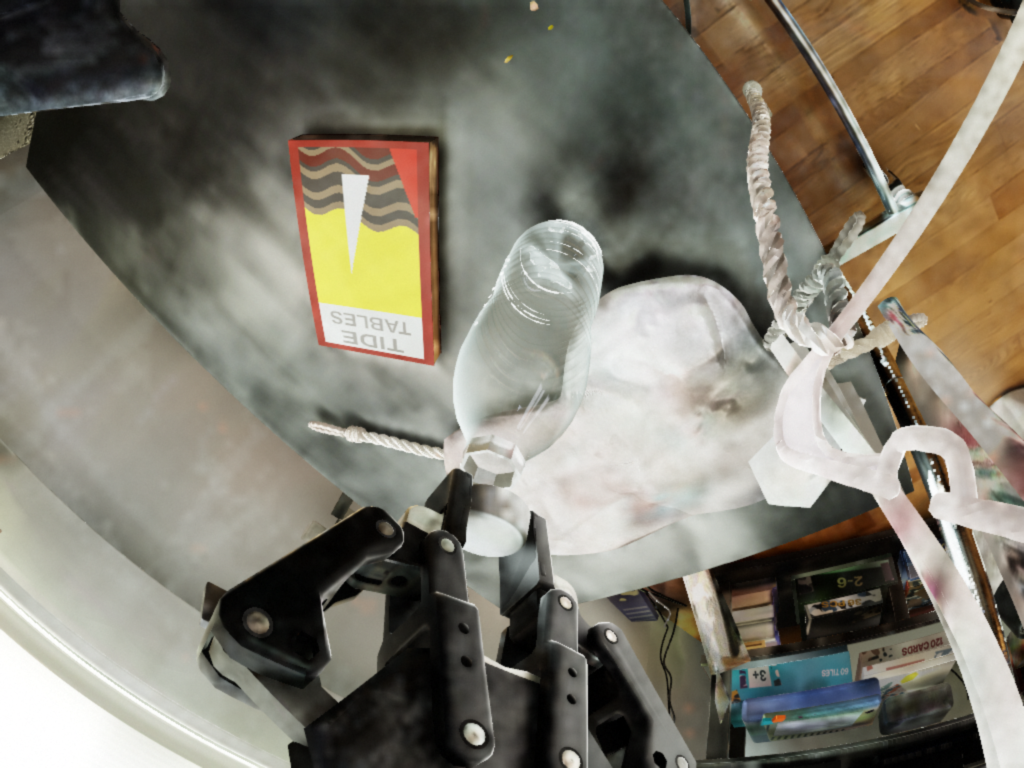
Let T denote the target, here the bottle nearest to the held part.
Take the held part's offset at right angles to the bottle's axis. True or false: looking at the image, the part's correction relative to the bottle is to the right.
False

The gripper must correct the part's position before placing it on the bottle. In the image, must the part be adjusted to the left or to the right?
To the left

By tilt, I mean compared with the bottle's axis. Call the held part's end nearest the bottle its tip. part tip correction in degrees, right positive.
4

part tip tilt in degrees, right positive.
-4

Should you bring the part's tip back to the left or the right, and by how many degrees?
The right, 4°

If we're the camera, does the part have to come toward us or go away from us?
away from us

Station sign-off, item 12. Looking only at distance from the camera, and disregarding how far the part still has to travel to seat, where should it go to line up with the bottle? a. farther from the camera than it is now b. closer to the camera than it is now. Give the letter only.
a

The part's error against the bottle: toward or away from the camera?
Toward
